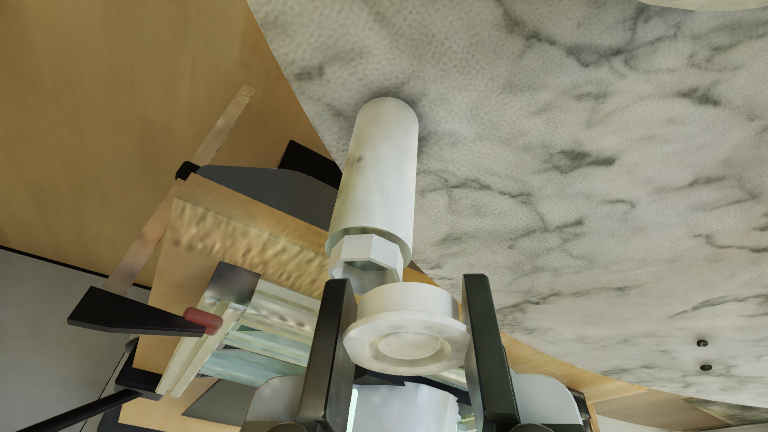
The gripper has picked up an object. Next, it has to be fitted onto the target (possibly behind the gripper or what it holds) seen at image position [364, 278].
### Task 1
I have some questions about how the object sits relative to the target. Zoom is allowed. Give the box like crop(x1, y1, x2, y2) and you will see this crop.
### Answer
crop(300, 152, 580, 432)
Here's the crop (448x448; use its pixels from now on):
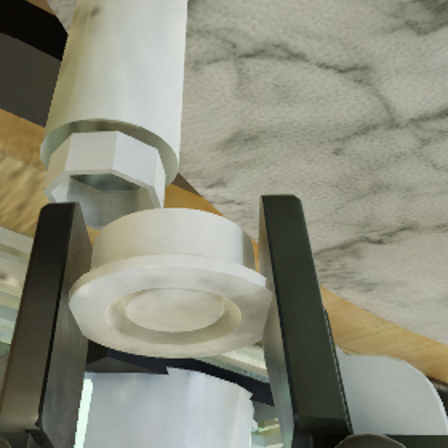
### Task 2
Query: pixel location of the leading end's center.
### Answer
[172, 251]
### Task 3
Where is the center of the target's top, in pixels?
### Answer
[103, 201]
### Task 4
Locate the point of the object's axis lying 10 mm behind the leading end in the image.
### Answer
[173, 305]
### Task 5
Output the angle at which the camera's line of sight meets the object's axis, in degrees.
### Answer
61 deg
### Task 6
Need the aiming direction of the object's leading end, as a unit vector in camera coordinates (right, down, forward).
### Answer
[0.03, -0.72, 0.69]
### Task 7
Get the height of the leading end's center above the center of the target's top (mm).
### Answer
9.3 mm
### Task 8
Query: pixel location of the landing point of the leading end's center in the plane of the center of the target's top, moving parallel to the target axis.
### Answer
[174, 205]
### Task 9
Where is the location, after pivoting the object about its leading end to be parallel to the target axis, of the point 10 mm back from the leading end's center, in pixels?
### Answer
[169, 306]
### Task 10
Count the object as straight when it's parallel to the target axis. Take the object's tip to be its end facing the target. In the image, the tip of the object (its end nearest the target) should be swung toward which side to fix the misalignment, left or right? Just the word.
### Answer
right
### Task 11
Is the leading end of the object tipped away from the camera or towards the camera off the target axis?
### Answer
Away
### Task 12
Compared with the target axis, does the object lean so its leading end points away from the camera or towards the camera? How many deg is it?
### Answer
Away, 3 deg
